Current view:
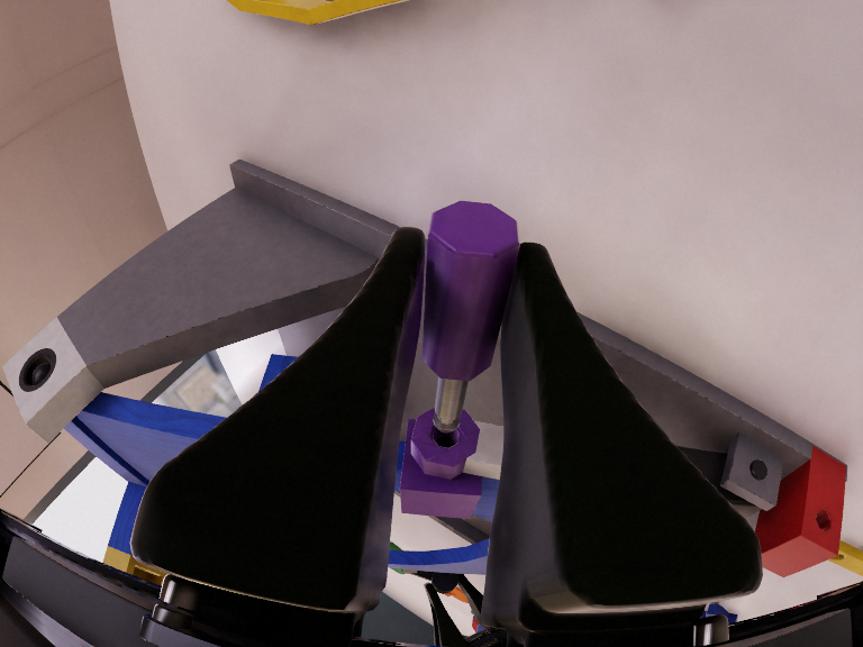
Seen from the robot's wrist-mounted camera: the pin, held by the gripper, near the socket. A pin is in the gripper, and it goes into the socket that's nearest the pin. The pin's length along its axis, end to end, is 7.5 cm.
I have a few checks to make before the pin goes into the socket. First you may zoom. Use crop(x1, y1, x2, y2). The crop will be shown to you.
crop(390, 370, 510, 490)
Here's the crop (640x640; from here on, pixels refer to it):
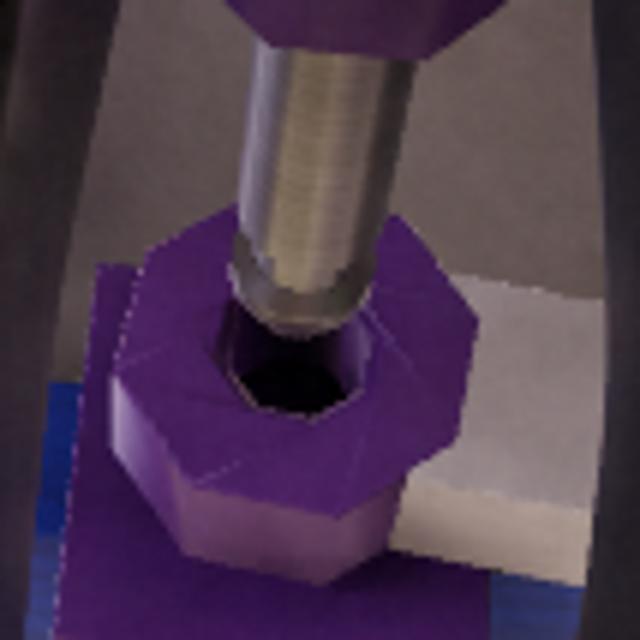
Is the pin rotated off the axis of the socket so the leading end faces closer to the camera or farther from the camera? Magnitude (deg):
1° farther
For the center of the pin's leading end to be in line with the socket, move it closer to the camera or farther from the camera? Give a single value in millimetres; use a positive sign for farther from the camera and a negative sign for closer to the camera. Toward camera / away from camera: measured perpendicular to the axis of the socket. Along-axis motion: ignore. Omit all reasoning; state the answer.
3.6
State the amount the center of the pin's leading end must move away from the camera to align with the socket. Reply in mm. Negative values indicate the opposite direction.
3.6
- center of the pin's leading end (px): (296, 307)
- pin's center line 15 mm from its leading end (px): (316, 175)
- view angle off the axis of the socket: 28°
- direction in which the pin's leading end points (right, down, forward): [-0.04, 0.65, 0.76]
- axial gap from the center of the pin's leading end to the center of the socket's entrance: 11.8 mm
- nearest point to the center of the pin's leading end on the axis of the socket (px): (312, 254)
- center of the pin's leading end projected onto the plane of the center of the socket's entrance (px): (284, 398)
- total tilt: 1°
